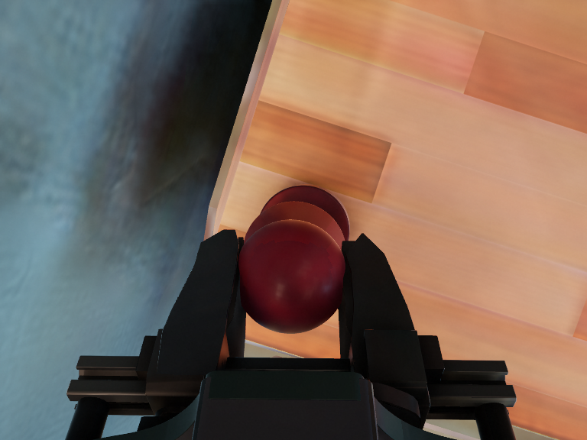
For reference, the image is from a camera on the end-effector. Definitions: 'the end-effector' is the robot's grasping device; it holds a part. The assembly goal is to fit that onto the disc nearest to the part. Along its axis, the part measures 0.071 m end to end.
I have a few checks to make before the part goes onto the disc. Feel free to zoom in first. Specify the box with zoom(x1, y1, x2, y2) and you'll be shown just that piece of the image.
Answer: zoom(210, 160, 400, 350)
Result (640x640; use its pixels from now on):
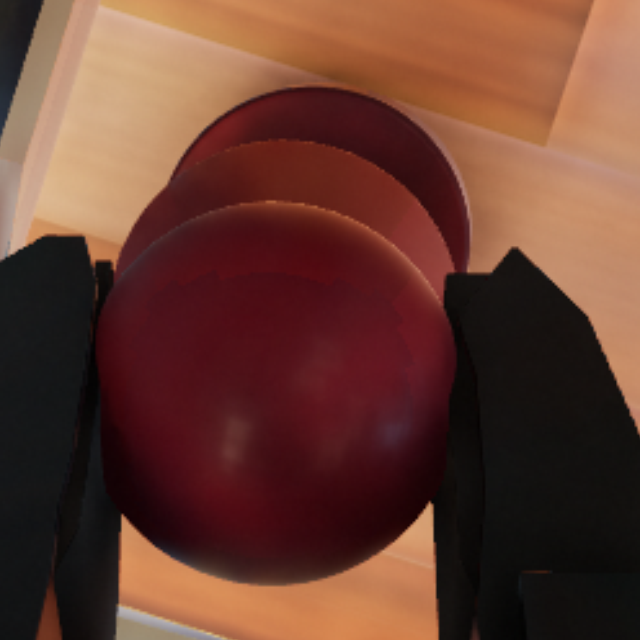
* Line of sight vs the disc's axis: 5°
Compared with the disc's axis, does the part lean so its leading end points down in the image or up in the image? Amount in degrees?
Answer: Down, 1°
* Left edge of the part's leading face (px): (110, 313)
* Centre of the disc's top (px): (313, 243)
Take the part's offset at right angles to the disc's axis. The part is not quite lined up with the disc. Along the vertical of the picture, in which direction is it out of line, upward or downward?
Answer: Downward
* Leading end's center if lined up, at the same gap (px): (314, 267)
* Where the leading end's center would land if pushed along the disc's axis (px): (286, 284)
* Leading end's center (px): (284, 314)
